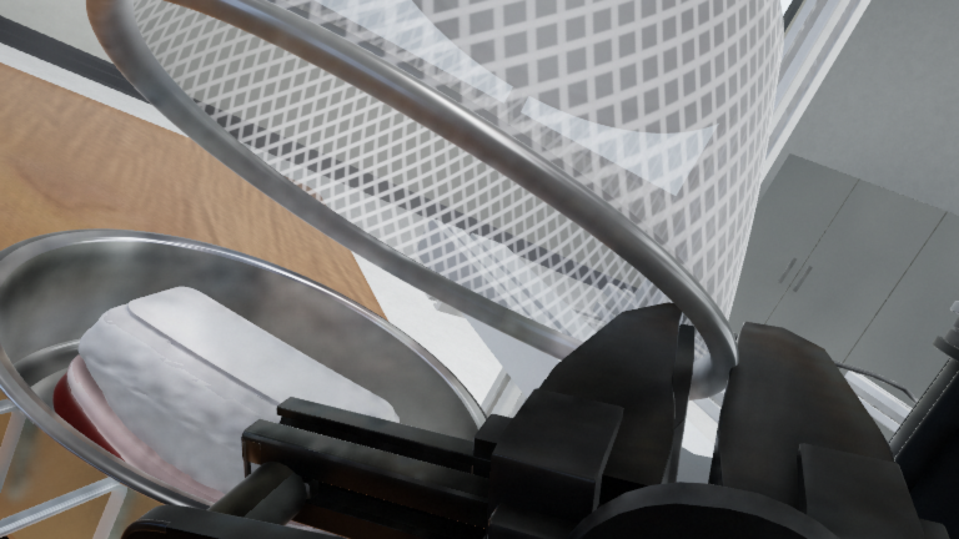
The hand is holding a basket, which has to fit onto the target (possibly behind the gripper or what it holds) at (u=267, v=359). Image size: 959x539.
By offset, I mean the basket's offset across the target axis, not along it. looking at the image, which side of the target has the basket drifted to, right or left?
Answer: right
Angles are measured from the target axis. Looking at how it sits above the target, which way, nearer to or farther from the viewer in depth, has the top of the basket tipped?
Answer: Away from the viewer
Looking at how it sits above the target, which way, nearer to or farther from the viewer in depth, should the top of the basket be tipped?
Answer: Toward the viewer
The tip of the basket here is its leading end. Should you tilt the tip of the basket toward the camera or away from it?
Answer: away
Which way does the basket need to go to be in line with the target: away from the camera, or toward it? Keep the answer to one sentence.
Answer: It needs to go away from the camera.
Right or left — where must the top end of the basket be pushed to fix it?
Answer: It must be pushed to the left.
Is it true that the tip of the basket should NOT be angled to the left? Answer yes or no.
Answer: yes
